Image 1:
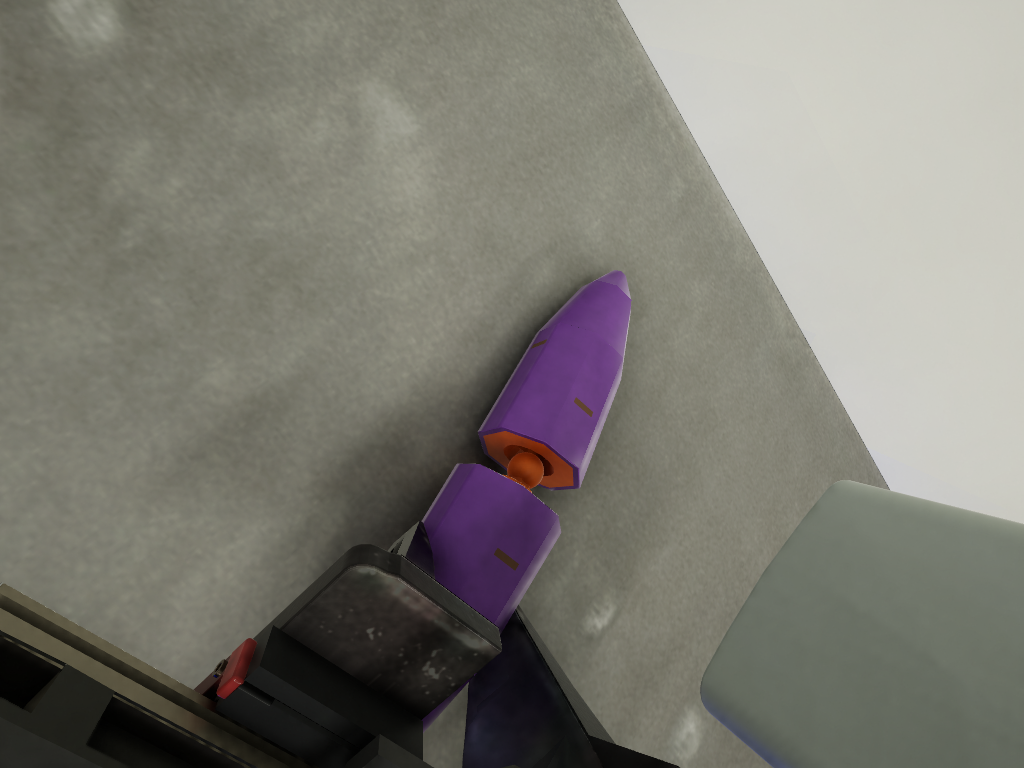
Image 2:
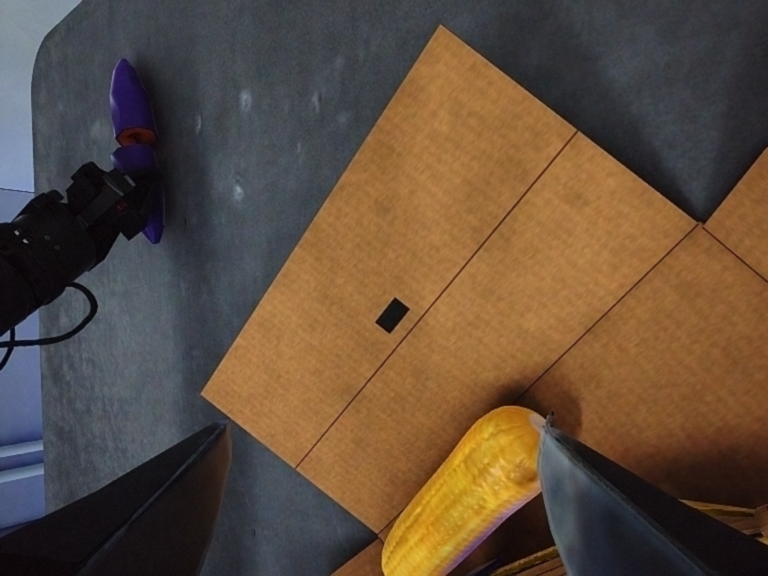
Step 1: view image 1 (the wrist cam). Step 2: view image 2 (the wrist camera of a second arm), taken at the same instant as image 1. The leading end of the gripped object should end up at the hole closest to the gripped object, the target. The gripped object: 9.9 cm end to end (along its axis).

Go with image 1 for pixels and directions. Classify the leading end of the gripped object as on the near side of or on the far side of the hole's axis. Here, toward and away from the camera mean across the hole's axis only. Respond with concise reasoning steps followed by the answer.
Image 1: leading end at (534, 455), hole at (528, 460)
Image 2: leading end at (128, 138), hole at (137, 138)
Let g be the gap along the axis, d the offset away from image 1's camera, and s the offset to the right in image 1
s ≈ 1.0 mm
In image 1 it looks -2.0 mm out along the axis: 0.93 g + 0.37 d = -2.0
In image 2 it looks -6.8 mm across the axis (right is positive): 1.0 d + 0.04 s = -6.8
Solving: g = 0.6 mm, d = -6.8 mm
Final answer: near side
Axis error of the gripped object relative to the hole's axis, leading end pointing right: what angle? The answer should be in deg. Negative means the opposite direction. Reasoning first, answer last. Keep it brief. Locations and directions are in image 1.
Leading end at (534, 455)
30 mm back along its center line: (482, 541)
If it were straight, that would be at (490, 545)
The difference has a component of 9.0 px left
At about 3.56 px/mm, that's 9.0 / 3.56 = 2.5 mm
Its tail end leans asin(2.5 / 30) = 5° that way, so its leading end points right
Final answer: +5
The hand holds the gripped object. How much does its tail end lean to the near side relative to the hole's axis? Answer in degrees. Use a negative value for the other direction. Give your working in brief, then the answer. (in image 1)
Leading end at (534, 455)
30 mm back along its center line: (482, 541)
If it were straight, that would be at (490, 545)
The difference has a component of 1.6 px to the far side
At about 0.85 px/mm, that's 1.6 / 0.85 = 1.9 mm
Its tail end leans asin(1.9 / 30) = 4° that way, so its leading end points to the near side
Final answer: -4
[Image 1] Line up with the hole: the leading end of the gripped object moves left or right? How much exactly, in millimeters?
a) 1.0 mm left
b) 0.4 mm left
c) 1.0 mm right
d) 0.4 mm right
a
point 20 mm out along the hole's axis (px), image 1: (501, 516)
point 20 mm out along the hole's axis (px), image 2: (140, 157)
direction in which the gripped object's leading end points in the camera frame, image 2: [-0.31, -0.94, 0.17]
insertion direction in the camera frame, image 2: [-0.28, -0.92, 0.27]
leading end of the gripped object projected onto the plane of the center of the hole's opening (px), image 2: (128, 137)
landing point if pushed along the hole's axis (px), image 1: (535, 454)
